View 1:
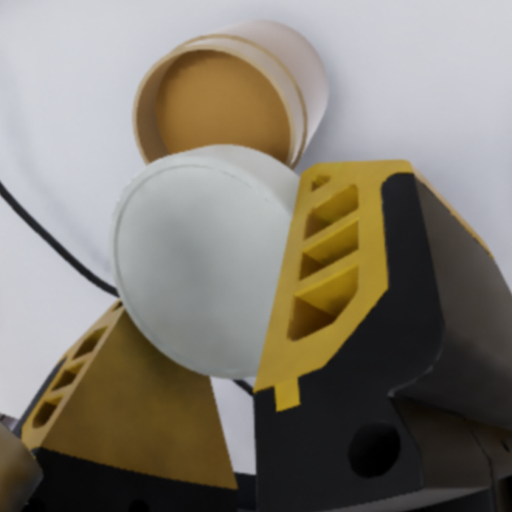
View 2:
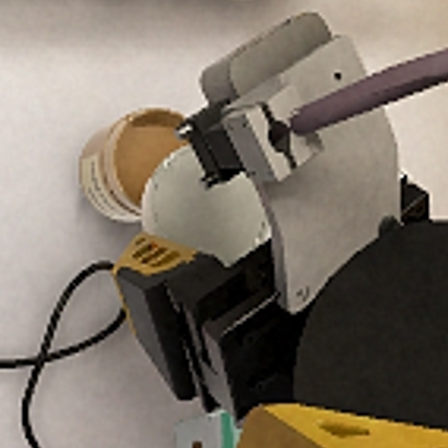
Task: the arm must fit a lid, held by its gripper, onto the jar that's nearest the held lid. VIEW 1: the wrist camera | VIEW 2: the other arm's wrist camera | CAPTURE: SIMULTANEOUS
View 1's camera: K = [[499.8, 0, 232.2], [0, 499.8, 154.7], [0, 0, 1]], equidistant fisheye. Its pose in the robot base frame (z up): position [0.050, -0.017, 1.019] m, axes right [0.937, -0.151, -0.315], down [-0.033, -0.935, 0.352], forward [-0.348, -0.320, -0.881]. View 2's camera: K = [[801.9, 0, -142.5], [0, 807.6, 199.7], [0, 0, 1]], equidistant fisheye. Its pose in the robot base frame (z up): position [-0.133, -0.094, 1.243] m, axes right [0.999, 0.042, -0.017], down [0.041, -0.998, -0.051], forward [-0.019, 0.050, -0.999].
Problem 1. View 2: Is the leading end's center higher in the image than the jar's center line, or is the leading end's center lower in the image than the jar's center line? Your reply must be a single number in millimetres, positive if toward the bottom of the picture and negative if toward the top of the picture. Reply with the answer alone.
26.2

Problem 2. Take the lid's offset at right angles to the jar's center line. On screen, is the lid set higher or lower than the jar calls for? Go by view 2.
lower

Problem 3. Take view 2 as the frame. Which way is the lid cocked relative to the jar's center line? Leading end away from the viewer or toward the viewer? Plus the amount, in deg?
5 deg away

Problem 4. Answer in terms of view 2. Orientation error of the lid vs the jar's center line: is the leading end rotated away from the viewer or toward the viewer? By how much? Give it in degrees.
5 deg away

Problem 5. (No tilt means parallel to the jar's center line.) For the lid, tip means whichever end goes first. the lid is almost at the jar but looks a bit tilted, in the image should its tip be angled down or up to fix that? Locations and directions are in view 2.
its tip should be angled up.

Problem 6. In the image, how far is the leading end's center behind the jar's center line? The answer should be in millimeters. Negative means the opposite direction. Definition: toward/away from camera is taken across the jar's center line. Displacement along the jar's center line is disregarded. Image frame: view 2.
5.2

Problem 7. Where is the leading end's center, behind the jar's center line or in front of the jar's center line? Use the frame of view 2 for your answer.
Behind
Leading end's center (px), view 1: (231, 254)
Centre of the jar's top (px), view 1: (209, 131)
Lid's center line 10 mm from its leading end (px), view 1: (211, 268)
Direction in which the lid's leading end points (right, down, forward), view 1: [0.46, -0.15, 0.88]
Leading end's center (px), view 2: (201, 214)
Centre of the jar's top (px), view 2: (161, 160)
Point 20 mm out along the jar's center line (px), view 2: (177, 156)
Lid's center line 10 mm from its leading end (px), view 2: (207, 208)
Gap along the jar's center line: 23.5 mm
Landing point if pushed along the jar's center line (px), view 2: (181, 216)
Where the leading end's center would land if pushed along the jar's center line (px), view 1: (257, 211)
